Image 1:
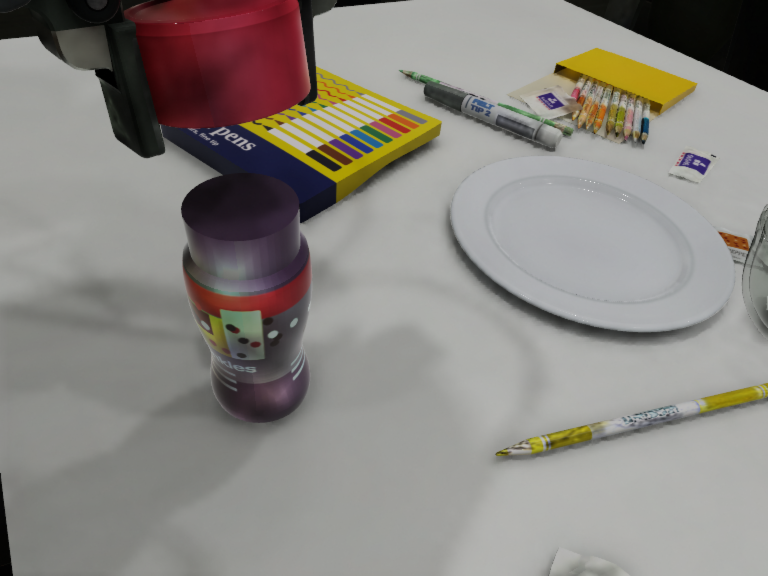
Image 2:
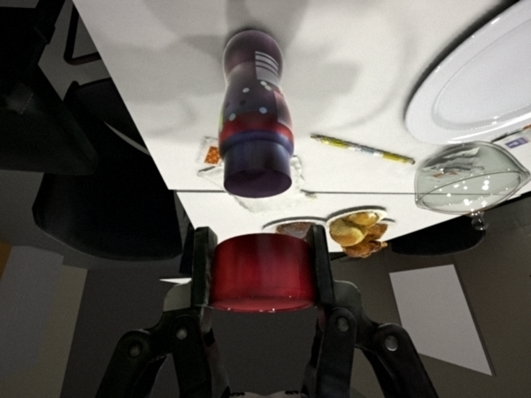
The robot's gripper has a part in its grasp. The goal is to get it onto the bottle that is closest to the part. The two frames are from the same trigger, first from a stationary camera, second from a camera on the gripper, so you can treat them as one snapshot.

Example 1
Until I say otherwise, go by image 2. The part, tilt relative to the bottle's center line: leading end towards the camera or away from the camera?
away
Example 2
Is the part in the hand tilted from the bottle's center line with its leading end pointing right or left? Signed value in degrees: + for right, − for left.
3
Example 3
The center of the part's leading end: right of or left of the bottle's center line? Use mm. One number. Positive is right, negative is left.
0
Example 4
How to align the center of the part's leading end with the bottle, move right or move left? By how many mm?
0 mm
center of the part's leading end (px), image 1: (230, 97)
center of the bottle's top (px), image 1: (241, 203)
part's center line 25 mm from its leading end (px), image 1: (210, 10)
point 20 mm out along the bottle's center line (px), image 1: (236, 155)
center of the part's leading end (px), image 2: (262, 251)
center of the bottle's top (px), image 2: (258, 185)
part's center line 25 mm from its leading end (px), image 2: (262, 300)
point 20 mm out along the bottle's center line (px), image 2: (259, 216)
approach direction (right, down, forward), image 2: [-0.06, -0.93, 0.37]
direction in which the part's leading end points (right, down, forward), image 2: [-0.01, -0.84, 0.54]
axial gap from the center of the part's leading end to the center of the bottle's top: 40 mm
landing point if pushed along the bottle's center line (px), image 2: (258, 185)
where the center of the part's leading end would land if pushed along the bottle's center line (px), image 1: (242, 203)
